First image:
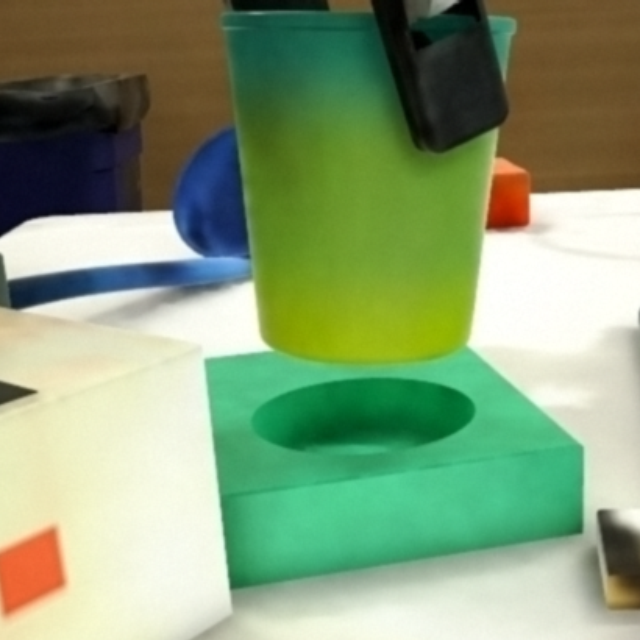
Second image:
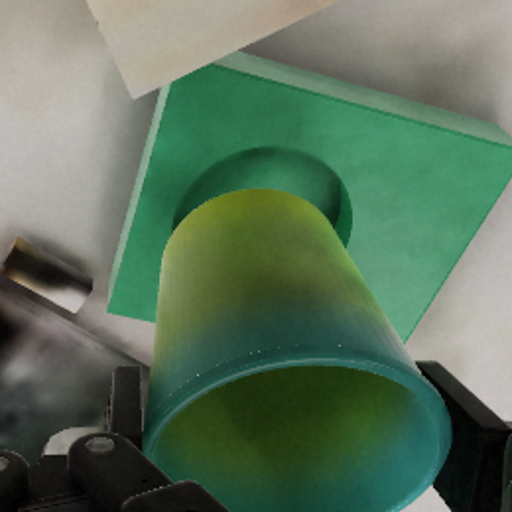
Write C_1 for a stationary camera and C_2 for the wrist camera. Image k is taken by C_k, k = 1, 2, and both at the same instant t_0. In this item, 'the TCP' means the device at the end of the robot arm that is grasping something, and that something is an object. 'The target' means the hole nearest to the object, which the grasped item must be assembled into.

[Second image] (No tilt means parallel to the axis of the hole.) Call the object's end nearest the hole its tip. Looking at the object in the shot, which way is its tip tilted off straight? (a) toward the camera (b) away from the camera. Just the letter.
a

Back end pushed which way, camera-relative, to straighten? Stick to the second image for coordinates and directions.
Toward the camera.

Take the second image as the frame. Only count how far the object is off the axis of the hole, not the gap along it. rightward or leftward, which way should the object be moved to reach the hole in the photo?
rightward

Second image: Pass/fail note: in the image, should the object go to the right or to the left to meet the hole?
To the right

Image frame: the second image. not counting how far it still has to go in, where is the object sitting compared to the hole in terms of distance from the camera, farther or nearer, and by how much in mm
nearer, 4 mm

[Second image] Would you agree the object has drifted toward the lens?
Yes
